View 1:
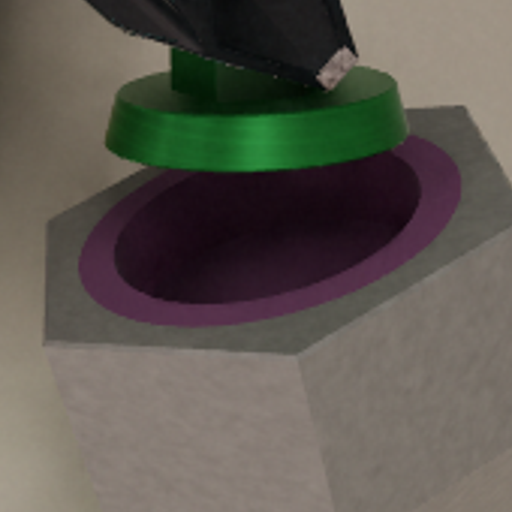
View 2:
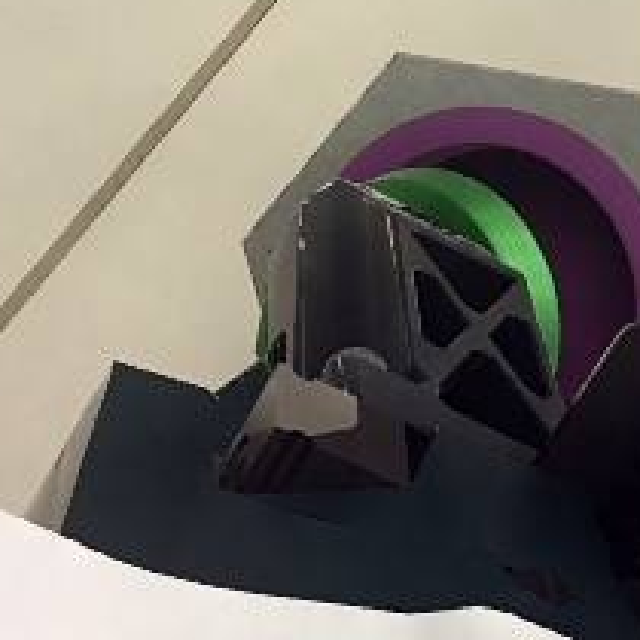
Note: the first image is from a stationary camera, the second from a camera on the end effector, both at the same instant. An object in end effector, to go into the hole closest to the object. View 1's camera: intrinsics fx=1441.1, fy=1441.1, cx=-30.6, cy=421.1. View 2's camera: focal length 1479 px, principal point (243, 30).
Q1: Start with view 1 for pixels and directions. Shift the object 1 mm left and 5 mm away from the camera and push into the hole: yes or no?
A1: No. That move goes the wrong way. Tilt the object's back end 13° left and 11° toward the camera, pivoting on its leading end. Shift the object 1 mm left and 5 mm toward the camera. Then slide it straight in.
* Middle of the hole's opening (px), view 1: (262, 218)
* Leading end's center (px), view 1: (253, 138)
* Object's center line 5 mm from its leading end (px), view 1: (253, 102)
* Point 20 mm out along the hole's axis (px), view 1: (230, 89)
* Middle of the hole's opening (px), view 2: (477, 299)
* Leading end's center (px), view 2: (423, 323)
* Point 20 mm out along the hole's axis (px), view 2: (434, 304)
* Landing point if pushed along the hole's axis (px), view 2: (444, 320)
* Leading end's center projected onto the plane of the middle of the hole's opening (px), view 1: (268, 198)
